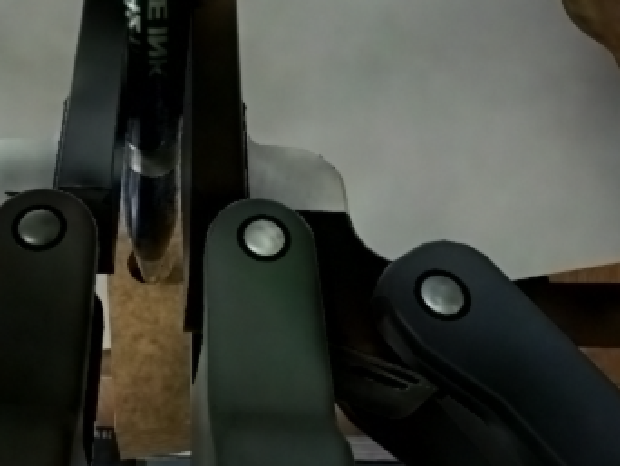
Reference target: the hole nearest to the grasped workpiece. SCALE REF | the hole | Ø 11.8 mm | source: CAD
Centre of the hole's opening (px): [150, 263]
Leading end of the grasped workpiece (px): [150, 279]
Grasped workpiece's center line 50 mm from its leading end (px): [151, 158]
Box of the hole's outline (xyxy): [127, 243, 173, 283]
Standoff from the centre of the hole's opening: 5 mm
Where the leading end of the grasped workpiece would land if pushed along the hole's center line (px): [150, 288]
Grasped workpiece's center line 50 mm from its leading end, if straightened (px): [146, 157]
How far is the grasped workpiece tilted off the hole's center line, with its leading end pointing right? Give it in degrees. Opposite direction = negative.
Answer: -1
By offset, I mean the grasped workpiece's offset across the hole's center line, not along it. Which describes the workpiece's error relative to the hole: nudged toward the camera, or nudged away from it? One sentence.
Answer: It's nudged toward the camera.
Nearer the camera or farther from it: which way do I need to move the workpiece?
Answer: Farther from it.
